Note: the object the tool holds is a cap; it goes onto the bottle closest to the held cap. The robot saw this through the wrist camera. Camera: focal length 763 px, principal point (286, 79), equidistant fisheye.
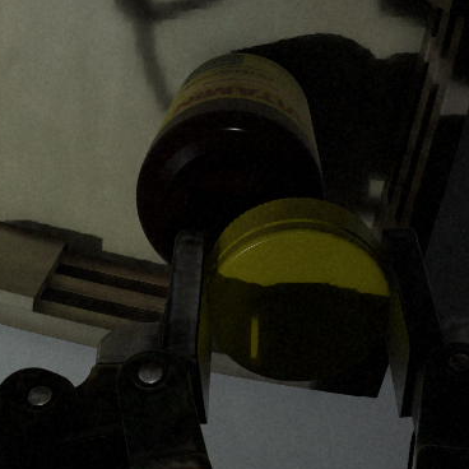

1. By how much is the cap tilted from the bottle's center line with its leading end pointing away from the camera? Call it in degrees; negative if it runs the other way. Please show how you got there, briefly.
If it were straight, the cap would be seen about 27° from end-on
It's seen about 32° from end-on
Its rear end leans 32 - 27 = 5° farther from the camera, so its leading end points closer to the camera
Answer: -5

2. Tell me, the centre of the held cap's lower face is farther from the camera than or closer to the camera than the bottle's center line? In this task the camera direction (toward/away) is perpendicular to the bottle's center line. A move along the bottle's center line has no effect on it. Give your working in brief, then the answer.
Leading end at (296, 276), bottle at (226, 234)
Gap along the axis ≈ 14.6 mm
Pushed straight on, it lands at (294, 249)
Its miss has a component of 13.2 px farther from the camera
Scale that way ≈ 3.76 px/mm
Offset = 13.2 / 3.76 = 3.5 mm
Answer: farther

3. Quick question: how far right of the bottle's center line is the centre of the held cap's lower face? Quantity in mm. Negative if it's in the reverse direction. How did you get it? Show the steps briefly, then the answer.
Leading end at (296, 276), bottle at (226, 234)
Gap along the axis ≈ 14.6 mm
Pushed straight on, it lands at (294, 249)
Its miss has a component of 68.8 px right
Scale that way ≈ 4.16 px/mm
Offset = 68.8 / 4.16 = 16.5 mm
Answer: 16.5

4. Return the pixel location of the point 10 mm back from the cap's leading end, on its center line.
(298, 300)

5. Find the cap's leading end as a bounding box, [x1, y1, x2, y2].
[207, 196, 385, 347]

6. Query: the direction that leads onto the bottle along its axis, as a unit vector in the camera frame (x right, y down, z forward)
[-0.02, -0.21, 0.98]
